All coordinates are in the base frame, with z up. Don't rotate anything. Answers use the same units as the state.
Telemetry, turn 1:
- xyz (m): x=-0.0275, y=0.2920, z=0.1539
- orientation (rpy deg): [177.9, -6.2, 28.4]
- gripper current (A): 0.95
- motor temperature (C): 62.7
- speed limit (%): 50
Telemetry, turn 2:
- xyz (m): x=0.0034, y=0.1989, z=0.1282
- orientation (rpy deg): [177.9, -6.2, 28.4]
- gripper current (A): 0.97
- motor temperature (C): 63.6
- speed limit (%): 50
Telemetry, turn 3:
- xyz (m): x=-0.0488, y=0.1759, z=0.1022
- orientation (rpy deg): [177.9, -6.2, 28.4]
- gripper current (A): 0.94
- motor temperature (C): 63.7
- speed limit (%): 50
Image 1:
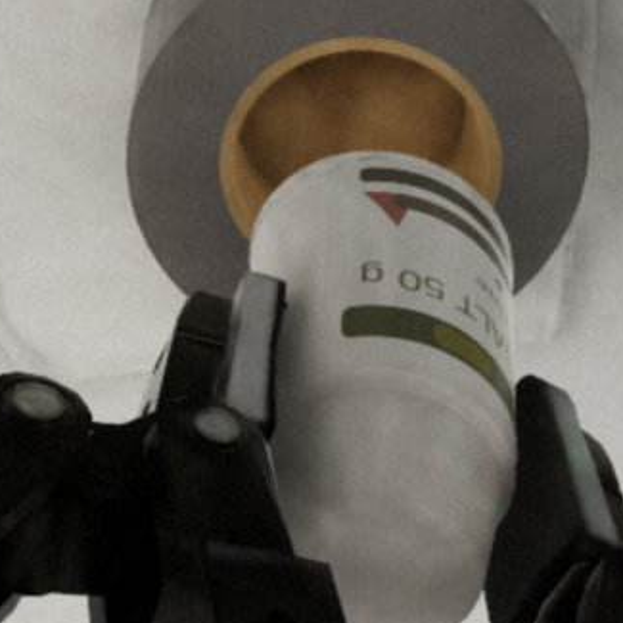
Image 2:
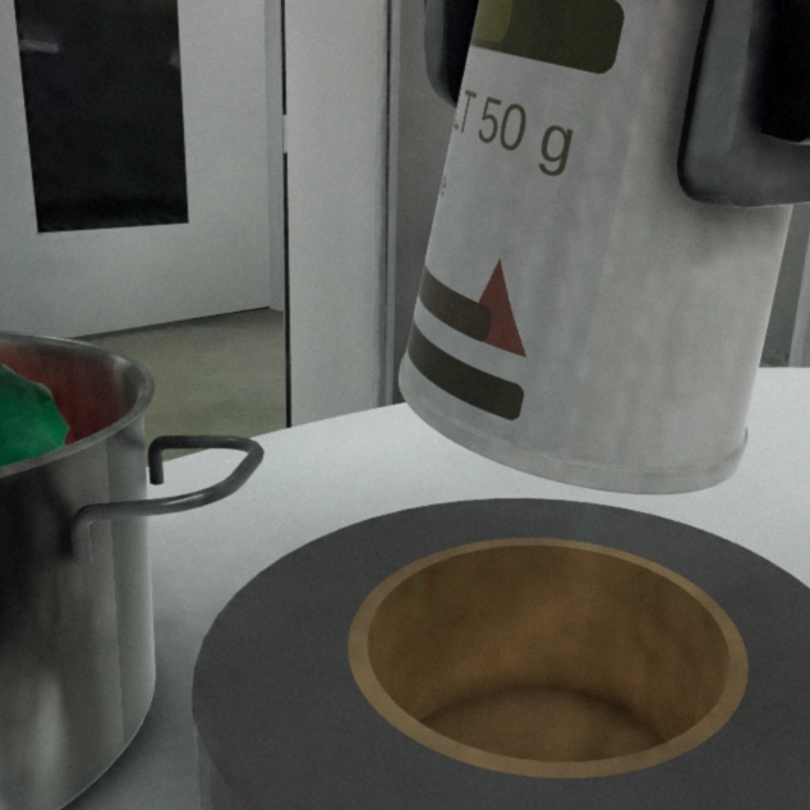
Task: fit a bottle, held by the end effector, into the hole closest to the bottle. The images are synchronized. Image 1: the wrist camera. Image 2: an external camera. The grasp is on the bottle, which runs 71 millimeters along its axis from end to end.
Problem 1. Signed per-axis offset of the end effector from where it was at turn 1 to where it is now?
x=-0.0213, y=-0.1161, z=-0.0517
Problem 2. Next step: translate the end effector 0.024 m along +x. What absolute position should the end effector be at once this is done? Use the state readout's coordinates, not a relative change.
x=-0.0248, y=0.1759, z=0.1022
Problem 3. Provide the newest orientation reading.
[177.9, -6.2, 28.4]
